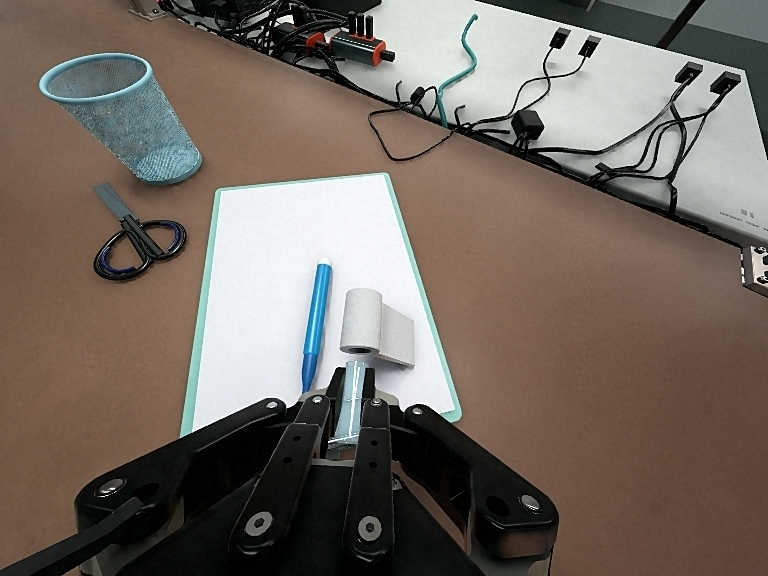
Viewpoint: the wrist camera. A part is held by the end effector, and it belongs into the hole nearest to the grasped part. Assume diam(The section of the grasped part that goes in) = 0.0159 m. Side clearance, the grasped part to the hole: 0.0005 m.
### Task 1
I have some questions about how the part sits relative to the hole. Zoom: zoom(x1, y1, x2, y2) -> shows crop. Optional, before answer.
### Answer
zoom(270, 310, 430, 470)
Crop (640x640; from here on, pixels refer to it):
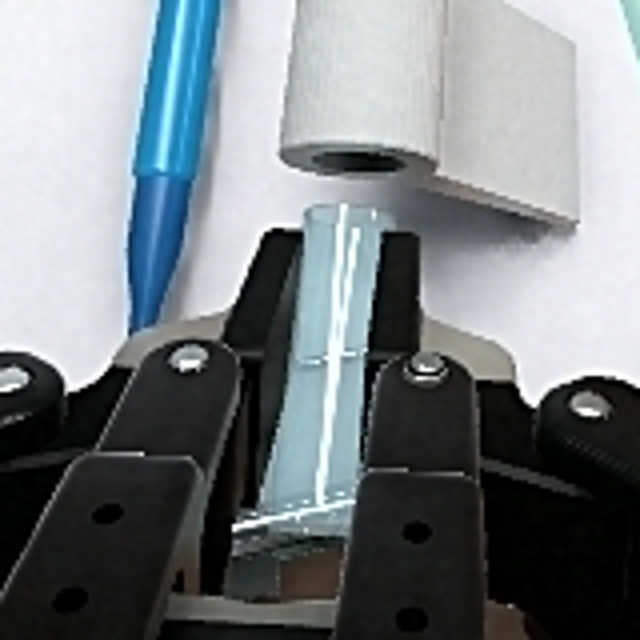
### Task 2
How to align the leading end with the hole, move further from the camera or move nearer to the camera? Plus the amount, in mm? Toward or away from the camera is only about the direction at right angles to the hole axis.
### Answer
Hard to tell from this view: somewhere between 4.0 mm nearer and 9.0 mm further. I'd look again from closer, or from another side.
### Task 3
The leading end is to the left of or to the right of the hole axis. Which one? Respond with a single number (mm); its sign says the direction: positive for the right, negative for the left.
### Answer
-0.7
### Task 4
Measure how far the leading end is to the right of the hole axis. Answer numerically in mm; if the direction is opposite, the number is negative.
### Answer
-0.7
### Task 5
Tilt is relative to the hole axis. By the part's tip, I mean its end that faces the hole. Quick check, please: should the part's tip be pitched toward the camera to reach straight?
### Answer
Yes
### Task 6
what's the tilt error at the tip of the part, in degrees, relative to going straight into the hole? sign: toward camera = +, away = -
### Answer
-5°
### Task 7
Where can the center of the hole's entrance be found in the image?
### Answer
[358, 162]
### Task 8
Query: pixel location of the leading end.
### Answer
[350, 217]
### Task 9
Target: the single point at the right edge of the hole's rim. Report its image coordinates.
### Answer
[406, 165]
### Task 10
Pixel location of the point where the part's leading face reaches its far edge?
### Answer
[349, 228]
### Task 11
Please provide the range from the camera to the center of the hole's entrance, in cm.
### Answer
17.8 cm
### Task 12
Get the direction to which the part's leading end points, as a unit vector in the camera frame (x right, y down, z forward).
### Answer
[0.06, -0.84, 0.54]
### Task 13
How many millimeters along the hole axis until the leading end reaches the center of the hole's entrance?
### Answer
9.9 mm
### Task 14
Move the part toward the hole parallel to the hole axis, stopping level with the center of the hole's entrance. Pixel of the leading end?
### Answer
[355, 158]
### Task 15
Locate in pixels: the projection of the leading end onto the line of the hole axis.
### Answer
[353, 220]
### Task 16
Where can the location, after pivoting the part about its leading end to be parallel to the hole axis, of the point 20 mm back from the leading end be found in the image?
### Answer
[338, 346]
